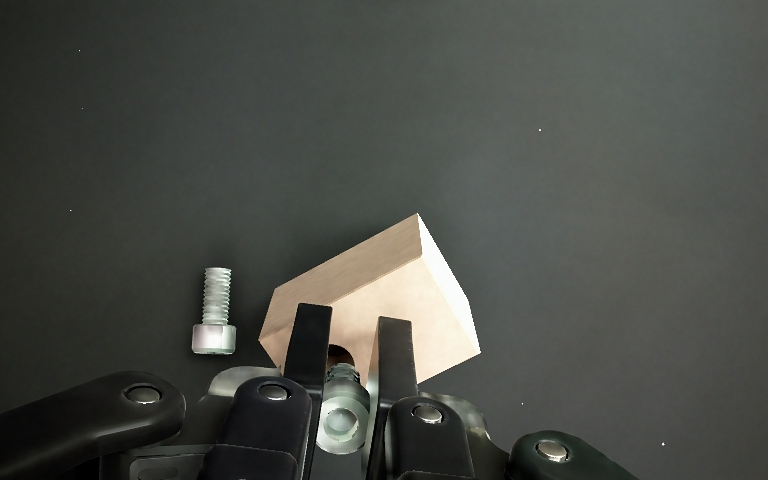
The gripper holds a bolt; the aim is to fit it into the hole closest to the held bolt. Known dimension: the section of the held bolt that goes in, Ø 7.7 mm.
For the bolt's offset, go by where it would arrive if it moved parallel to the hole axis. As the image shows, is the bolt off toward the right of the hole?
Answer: Yes
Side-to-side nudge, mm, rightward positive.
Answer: -3 mm
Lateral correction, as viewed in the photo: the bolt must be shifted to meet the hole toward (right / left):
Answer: Left
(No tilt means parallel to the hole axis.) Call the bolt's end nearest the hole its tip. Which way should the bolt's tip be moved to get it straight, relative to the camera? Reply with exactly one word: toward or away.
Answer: toward
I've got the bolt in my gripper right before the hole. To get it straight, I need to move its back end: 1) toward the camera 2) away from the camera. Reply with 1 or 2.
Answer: 2
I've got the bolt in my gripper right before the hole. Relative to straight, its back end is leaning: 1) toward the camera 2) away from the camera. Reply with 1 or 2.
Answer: 1
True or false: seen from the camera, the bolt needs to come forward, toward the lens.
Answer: False
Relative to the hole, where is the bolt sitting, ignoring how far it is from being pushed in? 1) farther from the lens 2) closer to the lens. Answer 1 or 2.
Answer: 2
